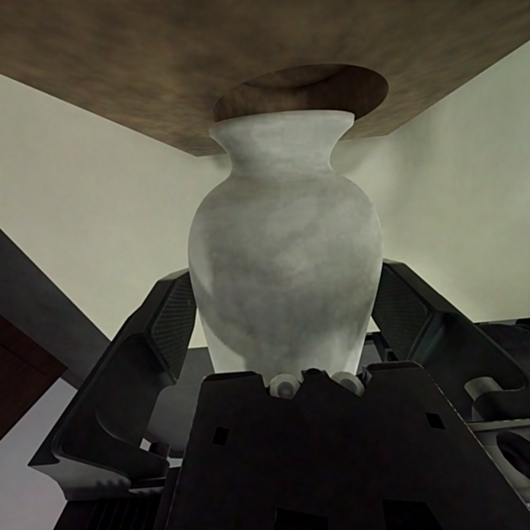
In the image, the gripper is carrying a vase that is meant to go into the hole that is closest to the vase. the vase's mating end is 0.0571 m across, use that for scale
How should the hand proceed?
Swing the vase's back end 10° to the near side, pivoting on its leading end. Move the vase 5.6 mm right and 12.6 mm to the far side. Then guide it straight in.
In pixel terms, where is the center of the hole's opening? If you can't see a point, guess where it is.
(294, 114)
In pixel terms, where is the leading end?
(279, 124)
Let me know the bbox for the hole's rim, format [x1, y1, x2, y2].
[212, 63, 387, 138]
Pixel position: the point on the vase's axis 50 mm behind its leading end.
(282, 259)
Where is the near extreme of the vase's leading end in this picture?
(274, 112)
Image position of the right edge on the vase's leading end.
(351, 118)
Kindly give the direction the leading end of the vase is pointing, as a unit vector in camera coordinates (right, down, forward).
[-0.06, -0.88, -0.47]
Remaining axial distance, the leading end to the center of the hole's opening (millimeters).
6.3 mm
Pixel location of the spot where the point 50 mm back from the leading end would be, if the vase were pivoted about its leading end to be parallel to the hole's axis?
(285, 267)
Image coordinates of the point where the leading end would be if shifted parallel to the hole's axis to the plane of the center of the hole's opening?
(278, 102)
